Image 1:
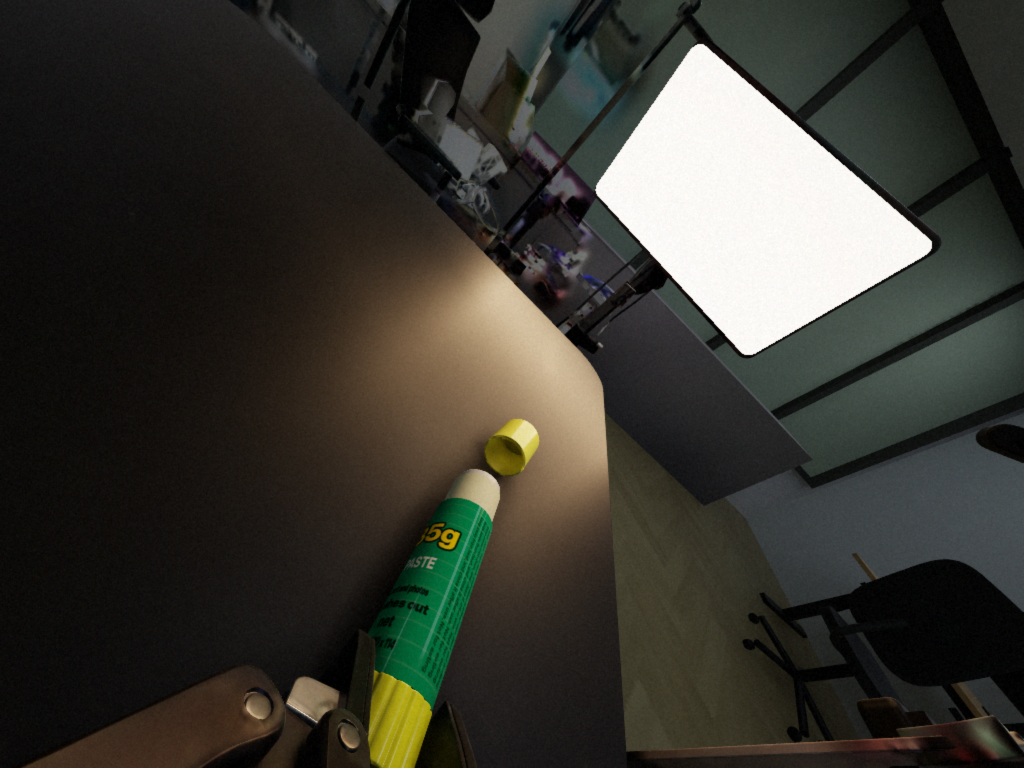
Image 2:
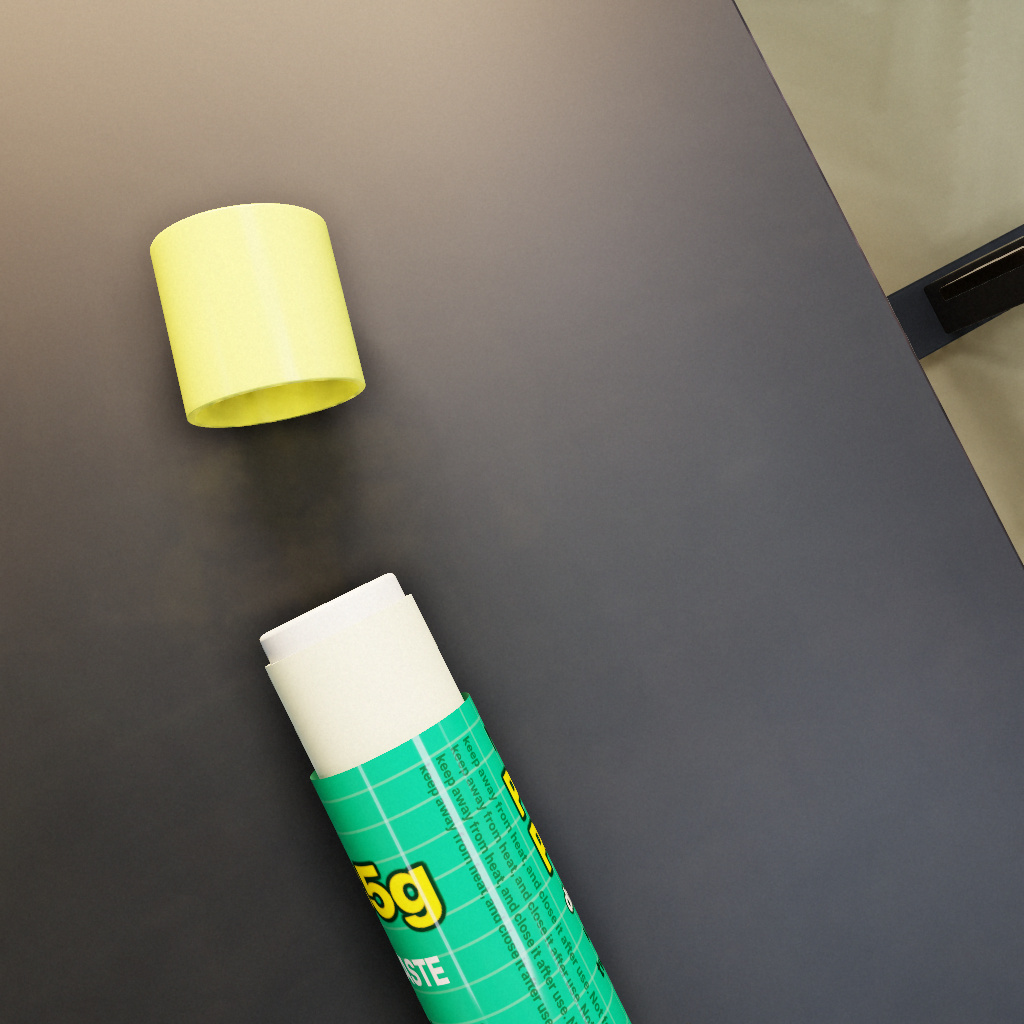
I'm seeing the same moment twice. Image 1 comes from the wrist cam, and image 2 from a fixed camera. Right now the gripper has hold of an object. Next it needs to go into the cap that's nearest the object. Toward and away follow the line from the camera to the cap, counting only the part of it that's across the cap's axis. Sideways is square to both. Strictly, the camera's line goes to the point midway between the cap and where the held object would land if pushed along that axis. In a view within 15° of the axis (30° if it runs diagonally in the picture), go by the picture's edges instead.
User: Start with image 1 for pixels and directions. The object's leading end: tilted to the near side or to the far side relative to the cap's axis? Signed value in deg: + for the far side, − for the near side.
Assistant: -1

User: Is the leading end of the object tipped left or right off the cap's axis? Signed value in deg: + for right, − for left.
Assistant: -13
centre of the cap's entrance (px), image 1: (504, 456)
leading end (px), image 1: (479, 485)
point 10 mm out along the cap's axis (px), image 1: (497, 463)
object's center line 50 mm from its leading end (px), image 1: (443, 567)
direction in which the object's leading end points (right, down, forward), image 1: [0.22, -0.43, 0.88]
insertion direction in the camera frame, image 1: [0.38, -0.28, 0.88]
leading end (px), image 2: (326, 603)
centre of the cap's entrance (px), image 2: (278, 404)
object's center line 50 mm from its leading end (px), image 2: (457, 869)
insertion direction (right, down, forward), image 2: [-0.24, -0.97, 0.04]
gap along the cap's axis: 34.9 mm
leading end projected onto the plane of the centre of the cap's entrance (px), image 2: (279, 404)
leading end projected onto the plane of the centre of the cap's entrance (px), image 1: (504, 456)
